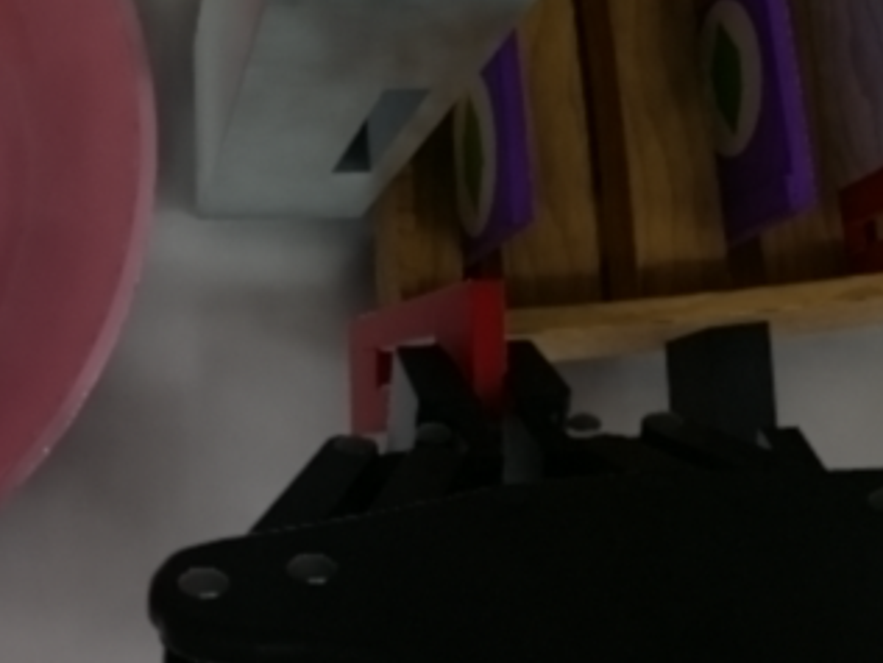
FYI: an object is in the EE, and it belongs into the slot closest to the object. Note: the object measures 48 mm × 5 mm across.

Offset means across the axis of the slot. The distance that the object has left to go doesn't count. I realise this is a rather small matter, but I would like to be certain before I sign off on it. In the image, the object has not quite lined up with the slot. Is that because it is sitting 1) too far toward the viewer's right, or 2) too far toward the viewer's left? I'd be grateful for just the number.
1
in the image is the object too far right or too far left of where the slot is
too far right
